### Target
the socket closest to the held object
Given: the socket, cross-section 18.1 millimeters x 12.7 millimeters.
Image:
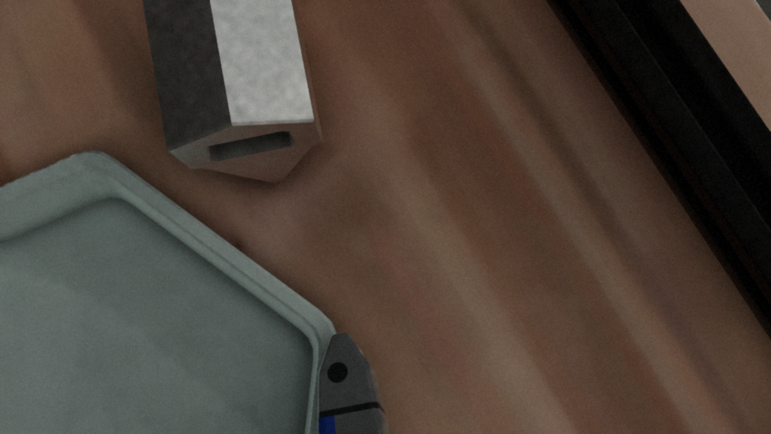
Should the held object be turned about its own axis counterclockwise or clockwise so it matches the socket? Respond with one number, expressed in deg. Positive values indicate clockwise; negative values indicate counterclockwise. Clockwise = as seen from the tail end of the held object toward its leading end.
7
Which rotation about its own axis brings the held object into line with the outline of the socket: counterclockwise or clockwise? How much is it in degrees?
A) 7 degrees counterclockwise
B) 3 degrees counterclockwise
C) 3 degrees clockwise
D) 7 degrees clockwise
D
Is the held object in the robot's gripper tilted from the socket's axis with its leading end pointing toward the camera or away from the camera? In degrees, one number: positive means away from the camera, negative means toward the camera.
18
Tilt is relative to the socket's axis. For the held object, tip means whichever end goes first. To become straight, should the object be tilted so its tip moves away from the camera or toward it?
It should be tilted so its tip moves toward the camera.
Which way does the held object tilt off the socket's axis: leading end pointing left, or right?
right
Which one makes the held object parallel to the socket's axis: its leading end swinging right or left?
left
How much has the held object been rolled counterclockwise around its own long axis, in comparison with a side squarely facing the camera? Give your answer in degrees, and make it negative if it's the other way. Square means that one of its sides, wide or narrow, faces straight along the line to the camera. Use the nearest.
13
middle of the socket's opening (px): (249, 146)
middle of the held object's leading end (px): (342, 337)
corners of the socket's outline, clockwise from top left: (197, 148), (288, 130), (296, 145), (212, 162)
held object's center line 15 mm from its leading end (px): (351, 412)
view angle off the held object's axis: 70 degrees
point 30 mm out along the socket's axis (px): (274, 291)
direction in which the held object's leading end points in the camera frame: [-0.13, -0.88, 0.46]
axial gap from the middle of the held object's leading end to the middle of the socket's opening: 41.3 mm
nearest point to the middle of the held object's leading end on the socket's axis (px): (285, 348)
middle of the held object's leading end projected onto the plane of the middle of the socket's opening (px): (304, 136)
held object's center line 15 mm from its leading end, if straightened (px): (357, 413)
